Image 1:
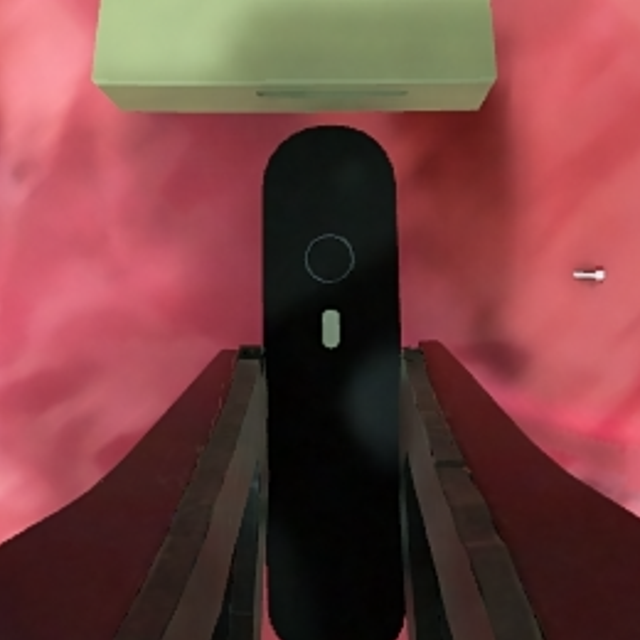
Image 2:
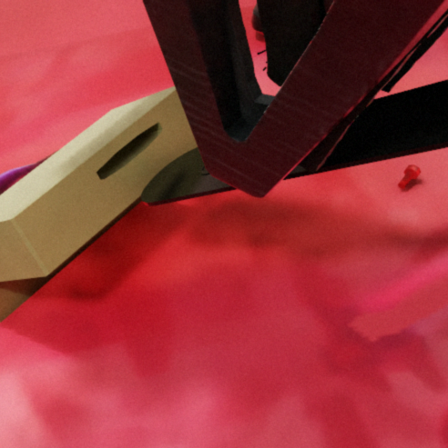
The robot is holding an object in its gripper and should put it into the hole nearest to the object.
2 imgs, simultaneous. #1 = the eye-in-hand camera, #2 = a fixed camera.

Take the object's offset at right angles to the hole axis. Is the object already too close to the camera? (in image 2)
No
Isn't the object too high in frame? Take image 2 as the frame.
No
